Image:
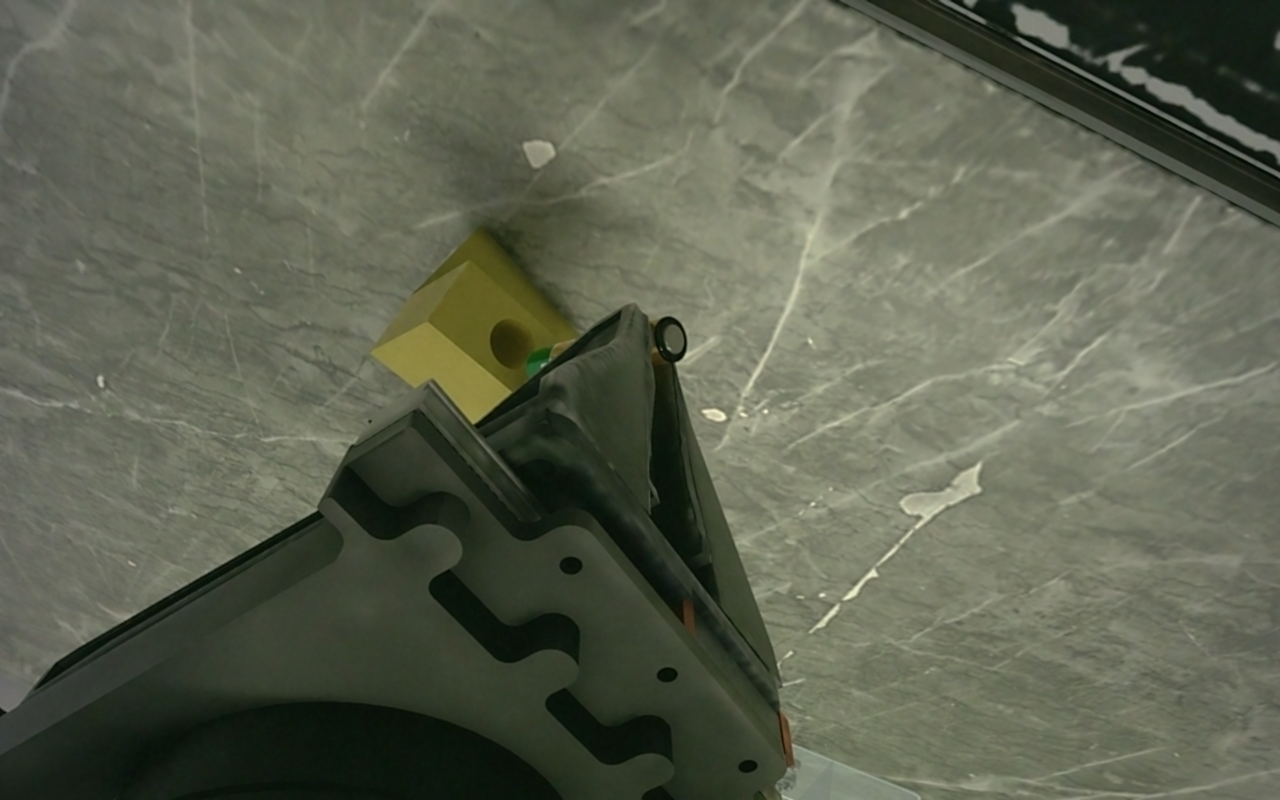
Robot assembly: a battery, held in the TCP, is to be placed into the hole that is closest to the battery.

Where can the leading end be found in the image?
(538, 369)

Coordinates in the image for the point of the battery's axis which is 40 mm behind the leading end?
(659, 342)

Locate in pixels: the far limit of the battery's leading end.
(551, 363)

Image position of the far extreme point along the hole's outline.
(532, 336)

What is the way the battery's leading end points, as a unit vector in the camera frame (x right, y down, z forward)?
[-0.74, 0.12, 0.66]

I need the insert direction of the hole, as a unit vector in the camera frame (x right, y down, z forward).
[-0.64, 0.16, 0.75]

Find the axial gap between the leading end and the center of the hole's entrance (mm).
7.7 mm

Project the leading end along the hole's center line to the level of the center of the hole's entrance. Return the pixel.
(521, 375)

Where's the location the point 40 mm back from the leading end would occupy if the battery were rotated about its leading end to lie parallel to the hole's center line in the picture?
(641, 333)

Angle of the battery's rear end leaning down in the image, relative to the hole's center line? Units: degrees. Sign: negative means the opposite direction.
5

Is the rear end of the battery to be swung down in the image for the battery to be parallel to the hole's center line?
no

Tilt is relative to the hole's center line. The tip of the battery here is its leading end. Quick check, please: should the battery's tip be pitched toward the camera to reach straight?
No
